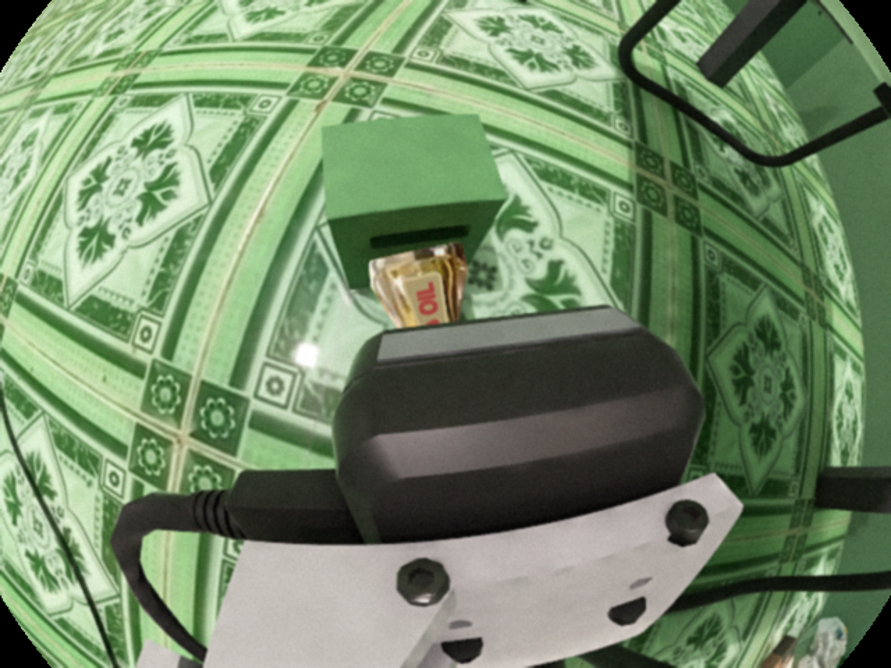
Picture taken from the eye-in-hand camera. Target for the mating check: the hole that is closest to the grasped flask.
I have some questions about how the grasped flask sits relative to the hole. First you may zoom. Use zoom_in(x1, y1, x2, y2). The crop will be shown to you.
zoom_in(300, 140, 510, 350)
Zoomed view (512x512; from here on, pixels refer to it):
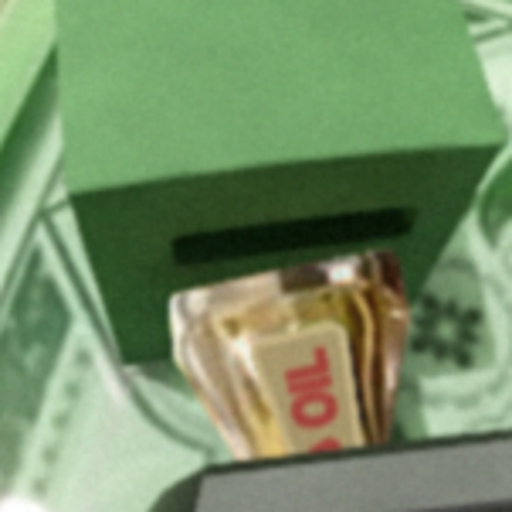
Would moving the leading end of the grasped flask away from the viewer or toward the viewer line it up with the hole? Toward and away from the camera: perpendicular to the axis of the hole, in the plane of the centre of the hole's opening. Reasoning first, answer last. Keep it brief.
Leading end at (282, 275), hole at (296, 235)
Gap along the axis ≈ 4.8 mm
Pushed straight in, it lands at (278, 252)
Its miss has a component of 13.4 px away from the viewer
Scale that way ≈ 2.31 px/mm
Offset = 13.4 / 2.31 = 5.8 mm
Final answer: toward
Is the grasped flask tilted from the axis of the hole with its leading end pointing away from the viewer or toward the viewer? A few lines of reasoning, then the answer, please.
If it were straight, the grasped flask would be seen about 67° from end-on
It's seen about 71° from end-on
Its back end leans 71 - 67 = 4° away from the viewer, so its leading end points toward the viewer
Final answer: toward
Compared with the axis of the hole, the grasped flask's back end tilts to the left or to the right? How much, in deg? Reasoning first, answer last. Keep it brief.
Leading end at (282, 275)
30 mm back along its center line: (315, 434)
If it were straight, that would be at (313, 432)
The difference has a component of 0.9 px to the right
At about 5.67 px/mm, that's 0.9 / 5.67 = 0.2 mm
Its back end leans asin(0.2 / 30) = 0° that way
Final answer: 0°
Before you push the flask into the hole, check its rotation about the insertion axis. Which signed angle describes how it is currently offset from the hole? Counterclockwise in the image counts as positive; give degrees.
+10°
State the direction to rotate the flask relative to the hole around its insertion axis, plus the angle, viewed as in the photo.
clockwise, 10°
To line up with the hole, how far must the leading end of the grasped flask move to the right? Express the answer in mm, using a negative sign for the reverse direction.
3.8
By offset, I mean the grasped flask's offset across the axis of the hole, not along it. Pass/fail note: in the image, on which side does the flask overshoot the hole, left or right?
Left
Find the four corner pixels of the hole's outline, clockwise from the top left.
(170, 237), (422, 205), (408, 236), (173, 268)
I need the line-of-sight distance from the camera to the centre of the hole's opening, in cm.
15.8 cm
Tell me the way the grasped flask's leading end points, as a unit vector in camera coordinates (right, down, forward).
[-0.21, -0.97, 0.09]
